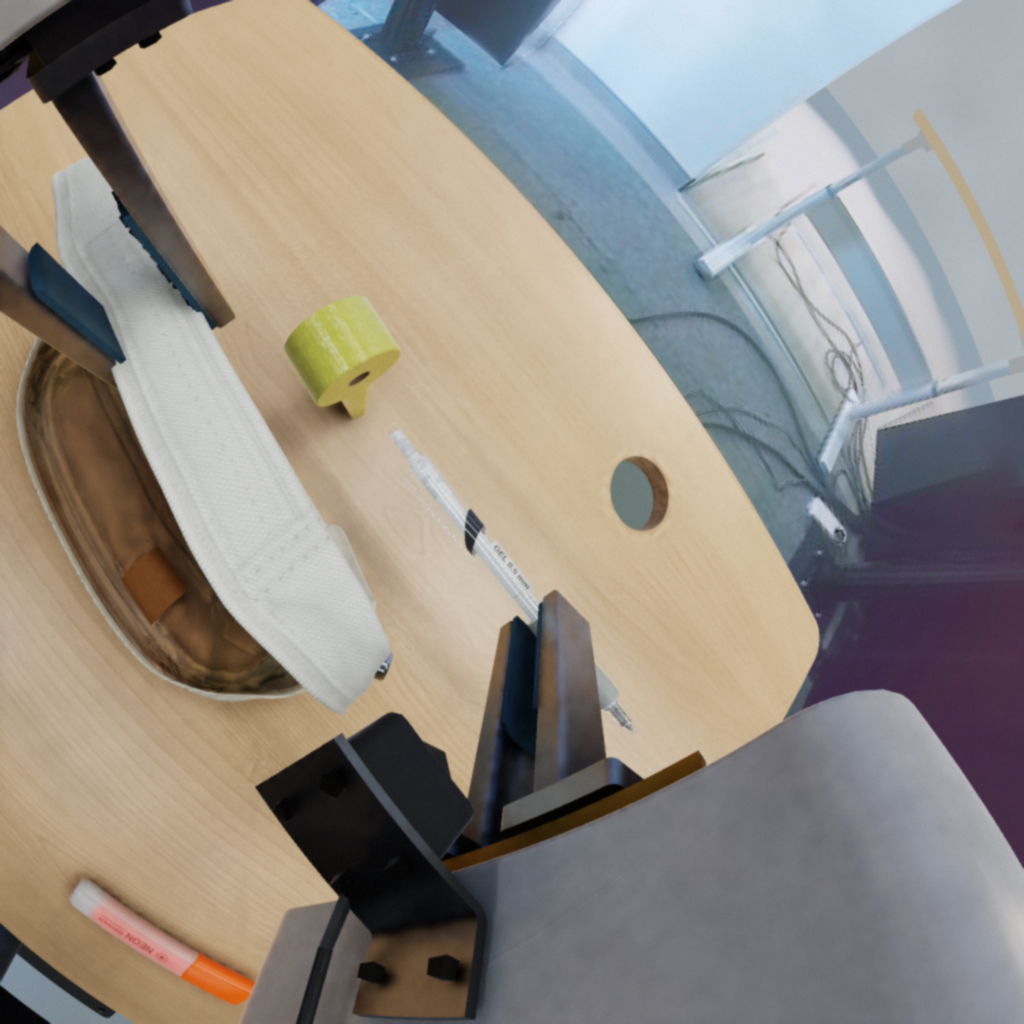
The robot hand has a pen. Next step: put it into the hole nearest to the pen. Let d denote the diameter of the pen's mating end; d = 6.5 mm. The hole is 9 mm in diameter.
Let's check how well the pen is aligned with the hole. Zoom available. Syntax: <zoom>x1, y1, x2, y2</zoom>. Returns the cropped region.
<zoom>270, 330, 470, 530</zoom>
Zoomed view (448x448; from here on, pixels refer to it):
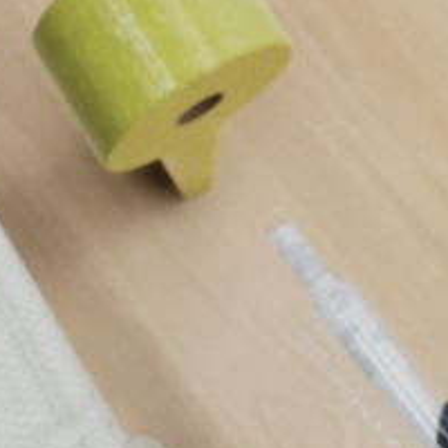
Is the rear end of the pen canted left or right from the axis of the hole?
right
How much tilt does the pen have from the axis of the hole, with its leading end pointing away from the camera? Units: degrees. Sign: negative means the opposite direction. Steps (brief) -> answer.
If it were straight, the pen would be seen about 83° from end-on
It's seen about 71° from end-on
Its rear end leans 83 - 71 = 12° closer to the camera, so its leading end points farther from the camera
=> 12
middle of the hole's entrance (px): (200, 109)
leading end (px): (269, 217)
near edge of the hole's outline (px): (197, 103)
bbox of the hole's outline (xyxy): [177, 93, 222, 124]
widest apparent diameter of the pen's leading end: 34 px
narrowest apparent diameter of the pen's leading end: 11 px
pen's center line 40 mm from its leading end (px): (415, 406)
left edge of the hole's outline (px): (178, 123)
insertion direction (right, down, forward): [-0.54, -0.83, -0.15]
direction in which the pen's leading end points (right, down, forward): [-0.62, -0.78, 0.05]
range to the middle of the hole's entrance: 19.6 cm
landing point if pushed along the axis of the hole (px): (198, 106)
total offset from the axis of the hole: 2.5 mm
